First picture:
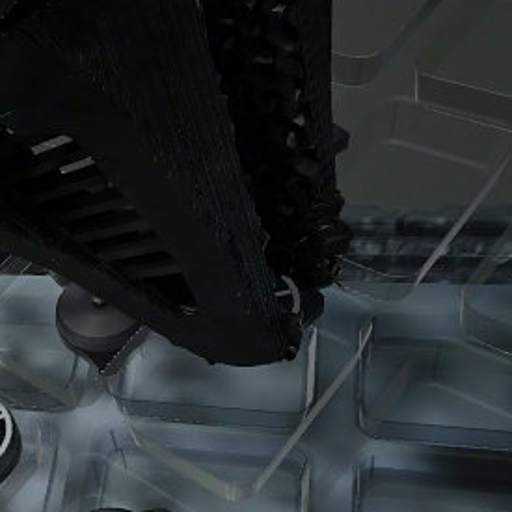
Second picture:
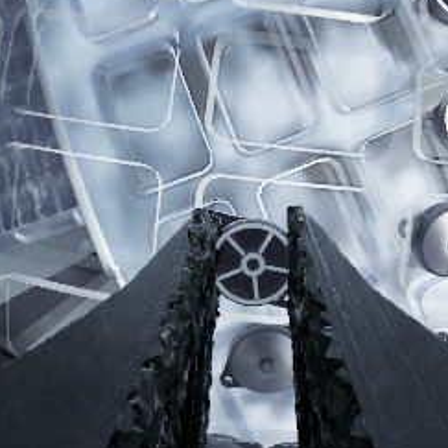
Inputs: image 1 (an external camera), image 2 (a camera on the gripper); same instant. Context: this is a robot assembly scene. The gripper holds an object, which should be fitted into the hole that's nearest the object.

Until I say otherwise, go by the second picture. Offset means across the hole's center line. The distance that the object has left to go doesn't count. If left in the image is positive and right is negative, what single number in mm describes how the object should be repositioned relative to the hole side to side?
-7.3 mm
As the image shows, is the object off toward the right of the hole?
No
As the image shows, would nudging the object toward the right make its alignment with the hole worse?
No
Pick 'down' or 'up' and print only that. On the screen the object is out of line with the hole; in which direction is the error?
down
